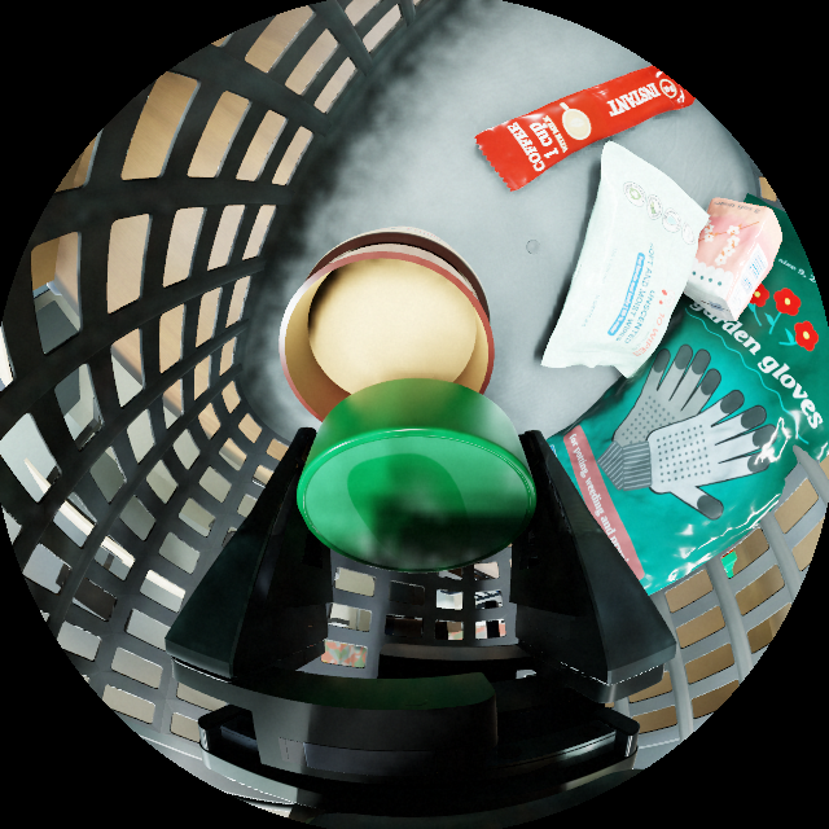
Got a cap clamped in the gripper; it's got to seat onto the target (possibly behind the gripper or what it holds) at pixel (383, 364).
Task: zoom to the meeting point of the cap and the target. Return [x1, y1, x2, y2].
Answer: [140, 120, 620, 600]
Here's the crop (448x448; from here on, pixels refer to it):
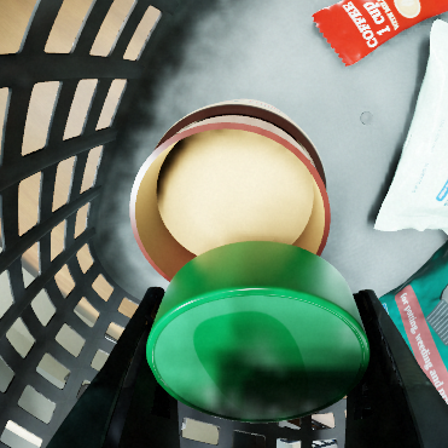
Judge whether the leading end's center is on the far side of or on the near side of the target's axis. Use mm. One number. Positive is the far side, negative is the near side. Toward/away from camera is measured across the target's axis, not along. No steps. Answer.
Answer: 33.8
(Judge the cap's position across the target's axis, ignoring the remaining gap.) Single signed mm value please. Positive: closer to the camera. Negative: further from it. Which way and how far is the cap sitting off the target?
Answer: -33.8
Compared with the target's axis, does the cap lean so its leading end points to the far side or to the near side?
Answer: far side
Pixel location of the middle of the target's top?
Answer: x=226, y=227
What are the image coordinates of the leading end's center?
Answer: x=258, y=328
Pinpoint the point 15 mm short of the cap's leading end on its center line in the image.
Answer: x=257, y=363
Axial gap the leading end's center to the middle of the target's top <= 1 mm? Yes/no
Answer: no
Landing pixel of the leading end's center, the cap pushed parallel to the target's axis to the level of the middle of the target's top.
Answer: x=258, y=313
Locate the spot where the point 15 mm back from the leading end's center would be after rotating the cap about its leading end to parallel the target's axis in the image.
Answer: x=257, y=364
